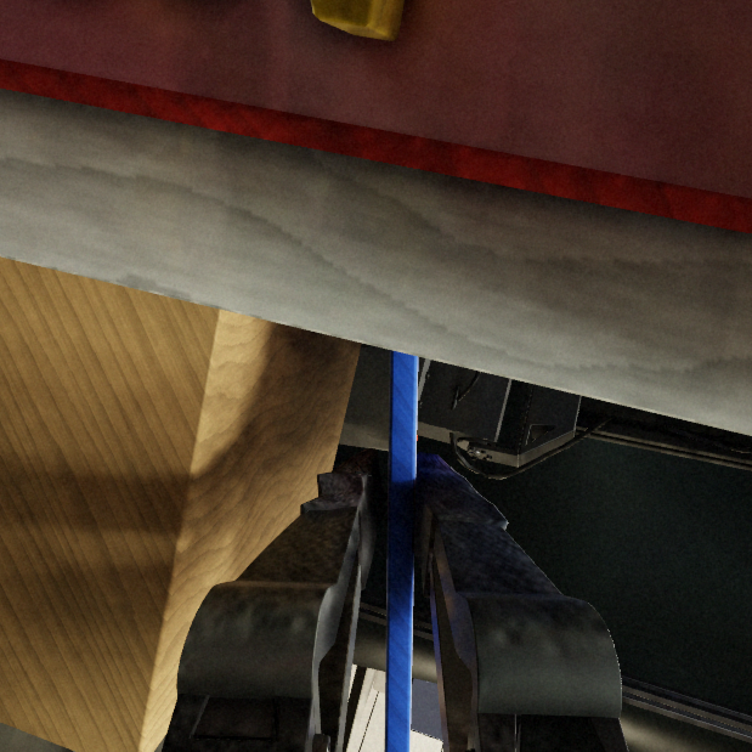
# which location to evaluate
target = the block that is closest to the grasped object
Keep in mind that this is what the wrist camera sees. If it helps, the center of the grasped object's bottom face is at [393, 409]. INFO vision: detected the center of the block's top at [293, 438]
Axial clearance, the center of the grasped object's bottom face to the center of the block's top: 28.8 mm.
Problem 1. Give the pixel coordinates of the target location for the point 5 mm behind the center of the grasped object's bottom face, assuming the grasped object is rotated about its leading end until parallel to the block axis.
[408, 414]

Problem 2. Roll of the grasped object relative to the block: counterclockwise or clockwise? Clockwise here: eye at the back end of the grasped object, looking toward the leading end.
clockwise

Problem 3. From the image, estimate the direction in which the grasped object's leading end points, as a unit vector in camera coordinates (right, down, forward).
[-1.00, -0.02, 0.04]

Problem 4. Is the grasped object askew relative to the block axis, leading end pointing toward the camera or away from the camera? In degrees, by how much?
5° toward

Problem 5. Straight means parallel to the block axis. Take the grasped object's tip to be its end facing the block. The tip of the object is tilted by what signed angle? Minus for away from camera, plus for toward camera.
+5°

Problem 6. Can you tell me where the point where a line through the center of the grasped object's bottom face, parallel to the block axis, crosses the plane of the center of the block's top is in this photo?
[309, 385]

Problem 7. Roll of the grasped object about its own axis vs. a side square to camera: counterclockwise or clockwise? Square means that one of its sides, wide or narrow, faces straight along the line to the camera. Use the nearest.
counterclockwise

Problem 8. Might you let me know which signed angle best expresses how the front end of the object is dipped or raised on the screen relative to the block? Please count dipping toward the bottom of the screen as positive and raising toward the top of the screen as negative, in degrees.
+15°
